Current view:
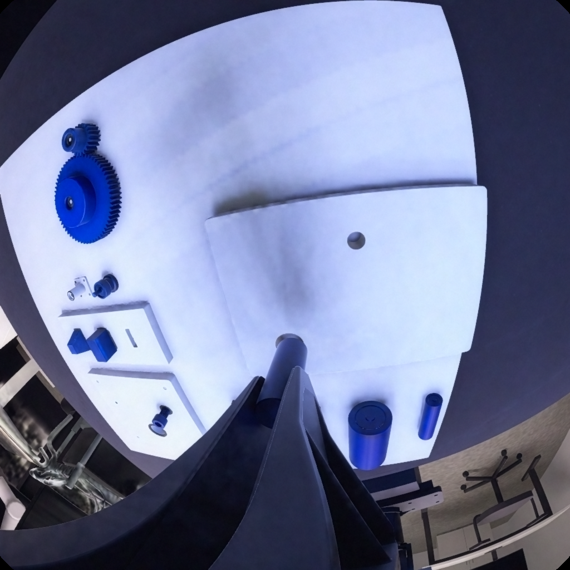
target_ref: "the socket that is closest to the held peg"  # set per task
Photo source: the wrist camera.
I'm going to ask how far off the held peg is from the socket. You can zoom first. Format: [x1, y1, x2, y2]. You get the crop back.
[190, 260, 410, 480]
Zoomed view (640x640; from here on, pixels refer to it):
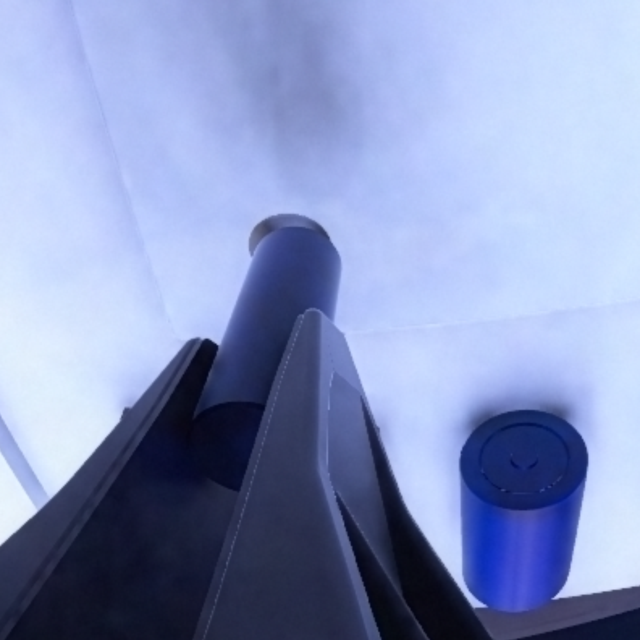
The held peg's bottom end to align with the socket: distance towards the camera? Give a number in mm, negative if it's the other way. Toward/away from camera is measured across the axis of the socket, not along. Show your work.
Leading end at (297, 265), socket at (289, 248)
Gap along the axis ≈ 19.6 mm
Pushed straight in, it lands at (305, 203)
Its miss has a component of 46.0 px closer to the camera
Scale that way ≈ 4.0 px/mm
Offset = 46.0 / 4.0 = 11.5 mm
So: -11.5
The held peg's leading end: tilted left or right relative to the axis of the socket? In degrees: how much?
3 degrees right
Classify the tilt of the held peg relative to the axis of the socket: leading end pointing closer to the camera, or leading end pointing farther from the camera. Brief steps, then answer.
If it were straight, the held peg would be seen about 39° from end-on
It's seen about 30° from end-on
Its back end leans 39 - 30 = 9° closer to the camera, so its leading end points farther from the camera
So: Farther
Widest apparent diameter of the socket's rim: 83 px
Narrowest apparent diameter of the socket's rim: 65 px
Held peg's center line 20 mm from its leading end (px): (281, 326)
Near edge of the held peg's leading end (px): (303, 225)
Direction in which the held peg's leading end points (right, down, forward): [0.14, -0.25, 0.96]
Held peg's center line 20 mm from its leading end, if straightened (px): (286, 343)
